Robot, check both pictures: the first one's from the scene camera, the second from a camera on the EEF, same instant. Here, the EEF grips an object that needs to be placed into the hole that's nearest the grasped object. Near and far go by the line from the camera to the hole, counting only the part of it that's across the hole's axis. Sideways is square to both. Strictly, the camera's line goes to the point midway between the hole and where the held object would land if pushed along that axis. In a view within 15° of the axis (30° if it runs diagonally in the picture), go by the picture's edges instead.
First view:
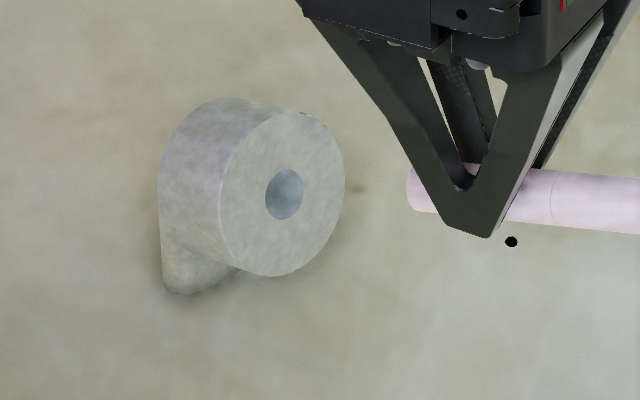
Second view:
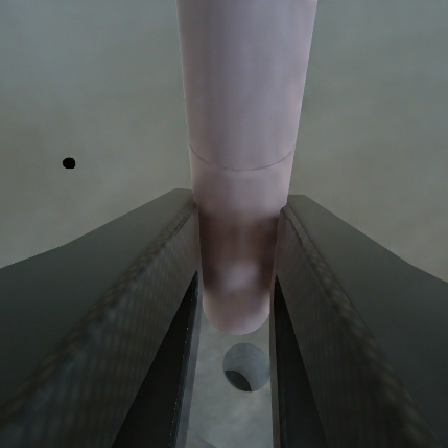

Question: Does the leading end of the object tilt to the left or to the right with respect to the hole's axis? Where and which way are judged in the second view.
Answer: Right

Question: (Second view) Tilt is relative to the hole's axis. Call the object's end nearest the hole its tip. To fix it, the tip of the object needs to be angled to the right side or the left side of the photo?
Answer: It needs to be angled to the left side.

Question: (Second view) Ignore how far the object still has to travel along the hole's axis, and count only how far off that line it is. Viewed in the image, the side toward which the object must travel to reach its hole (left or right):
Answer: Right

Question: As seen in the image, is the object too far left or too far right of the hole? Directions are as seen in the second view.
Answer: Too far left

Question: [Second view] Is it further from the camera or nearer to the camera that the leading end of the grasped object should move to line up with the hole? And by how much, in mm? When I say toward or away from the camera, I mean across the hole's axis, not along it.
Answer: 9.3 mm further
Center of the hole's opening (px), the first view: (284, 194)
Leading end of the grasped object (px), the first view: (419, 185)
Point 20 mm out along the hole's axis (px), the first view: (334, 208)
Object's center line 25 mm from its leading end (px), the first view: (503, 193)
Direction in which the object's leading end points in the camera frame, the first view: [-0.80, -0.08, 0.59]
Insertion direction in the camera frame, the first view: [-0.67, -0.18, 0.72]
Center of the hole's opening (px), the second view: (246, 366)
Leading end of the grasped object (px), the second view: (236, 304)
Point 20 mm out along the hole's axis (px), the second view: (266, 336)
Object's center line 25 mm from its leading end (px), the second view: (239, 222)
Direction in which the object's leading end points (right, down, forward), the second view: [-0.01, 0.65, 0.76]
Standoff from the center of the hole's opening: 41.6 mm
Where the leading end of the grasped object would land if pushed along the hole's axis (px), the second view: (203, 377)
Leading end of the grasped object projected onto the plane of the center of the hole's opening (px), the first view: (310, 157)
